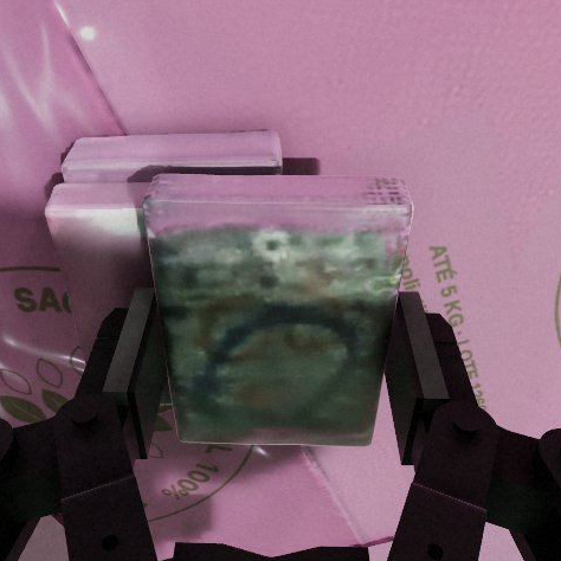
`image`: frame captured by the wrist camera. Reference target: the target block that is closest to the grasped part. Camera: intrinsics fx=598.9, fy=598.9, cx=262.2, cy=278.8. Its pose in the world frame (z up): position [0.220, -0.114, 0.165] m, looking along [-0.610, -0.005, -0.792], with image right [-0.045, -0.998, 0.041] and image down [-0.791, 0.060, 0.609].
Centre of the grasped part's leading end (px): [276, 309]
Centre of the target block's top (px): [182, 319]
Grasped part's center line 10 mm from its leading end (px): [275, 335]
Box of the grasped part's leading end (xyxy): [152, 170, 404, 411]
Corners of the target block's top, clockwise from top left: [39, 210], [295, 201], [291, 402], [95, 411]
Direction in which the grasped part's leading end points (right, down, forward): [0.03, -0.62, 0.79]
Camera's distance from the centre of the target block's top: 16.5 cm
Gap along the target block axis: 3.8 mm
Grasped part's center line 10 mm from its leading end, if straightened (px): [278, 335]
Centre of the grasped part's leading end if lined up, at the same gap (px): [181, 329]
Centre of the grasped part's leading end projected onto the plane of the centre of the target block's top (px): [275, 300]
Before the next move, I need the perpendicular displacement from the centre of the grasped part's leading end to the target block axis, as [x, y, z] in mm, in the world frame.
[-5.0, 25.4, 0.0]
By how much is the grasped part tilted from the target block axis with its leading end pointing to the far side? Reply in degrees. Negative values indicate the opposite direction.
-1
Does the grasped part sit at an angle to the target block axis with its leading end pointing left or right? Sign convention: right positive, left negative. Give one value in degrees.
4
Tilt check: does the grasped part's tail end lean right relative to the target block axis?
No
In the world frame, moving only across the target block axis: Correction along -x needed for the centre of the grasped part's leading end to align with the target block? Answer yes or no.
Yes
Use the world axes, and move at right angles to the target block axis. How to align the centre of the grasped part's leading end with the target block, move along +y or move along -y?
+y
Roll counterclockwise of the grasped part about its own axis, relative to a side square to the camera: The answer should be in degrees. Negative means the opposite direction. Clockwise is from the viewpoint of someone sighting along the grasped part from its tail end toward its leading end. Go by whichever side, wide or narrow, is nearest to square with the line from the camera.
0
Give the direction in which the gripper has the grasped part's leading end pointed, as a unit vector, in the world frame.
[0.01, -0.07, -1.00]
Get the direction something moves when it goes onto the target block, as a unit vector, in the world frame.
[0.00, 0.00, -1.00]
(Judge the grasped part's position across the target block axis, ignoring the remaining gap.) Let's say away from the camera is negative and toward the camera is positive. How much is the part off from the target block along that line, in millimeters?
+7.1 mm
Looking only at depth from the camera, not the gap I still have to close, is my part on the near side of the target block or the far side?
It's on the near side.
